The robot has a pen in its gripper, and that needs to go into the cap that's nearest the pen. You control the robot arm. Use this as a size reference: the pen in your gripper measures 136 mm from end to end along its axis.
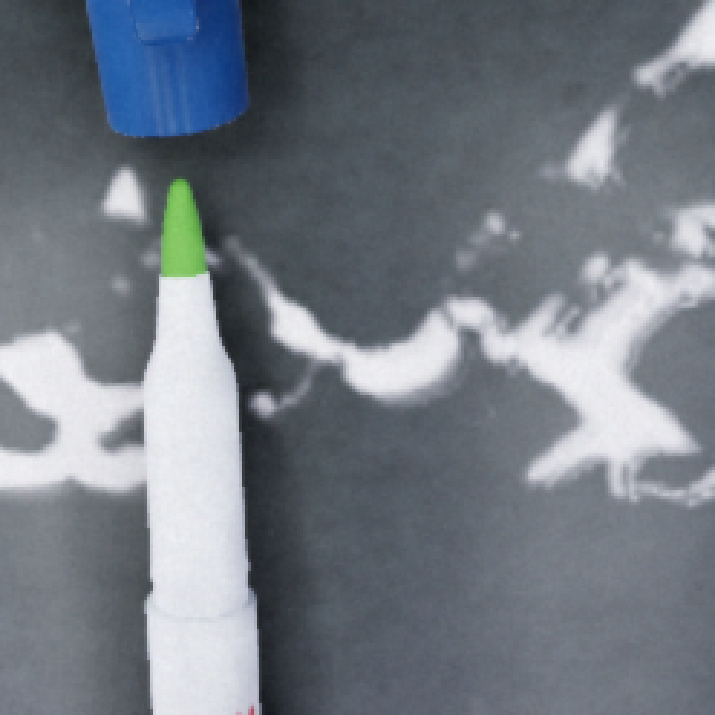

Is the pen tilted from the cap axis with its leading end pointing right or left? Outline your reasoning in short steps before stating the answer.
Leading end at (179, 178)
30 mm back along its center line: (197, 525)
If it were straight, that would be at (223, 496)
The difference has a component of 29.7 px left
At about 11.17 px/mm, that's 29.7 / 11.17 = 2.7 mm
Its tail end leans asin(2.7 / 30) = 5° that way, so its leading end points right
=> right
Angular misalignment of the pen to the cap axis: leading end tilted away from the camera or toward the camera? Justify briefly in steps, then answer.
Leading end at (179, 178)
30 mm back along its center line: (197, 525)
If it were straight, that would be at (223, 496)
The difference has a component of 31.2 px toward the camera
At about 5.83 px/mm, that's 31.2 / 5.83 = 5.4 mm
Its tail end leans asin(5.4 / 30) = 10° that way, so its leading end points away from the camera
=> away
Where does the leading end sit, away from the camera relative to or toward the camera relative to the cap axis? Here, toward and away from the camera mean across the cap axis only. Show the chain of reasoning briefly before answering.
Leading end at (179, 178), cap at (178, 113)
Gap along the axis ≈ 6.2 mm
Pushed straight in, it lands at (168, 101)
Its miss has a component of 13.4 px away from the camera
Scale that way ≈ 3.78 px/mm
Offset = 13.4 / 3.78 = 3.5 mm
=> away
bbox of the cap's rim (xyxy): [118, 94, 239, 134]
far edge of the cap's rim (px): (176, 96)
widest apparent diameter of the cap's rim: 122 px
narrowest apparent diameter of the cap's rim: 36 px
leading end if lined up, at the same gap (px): (189, 192)
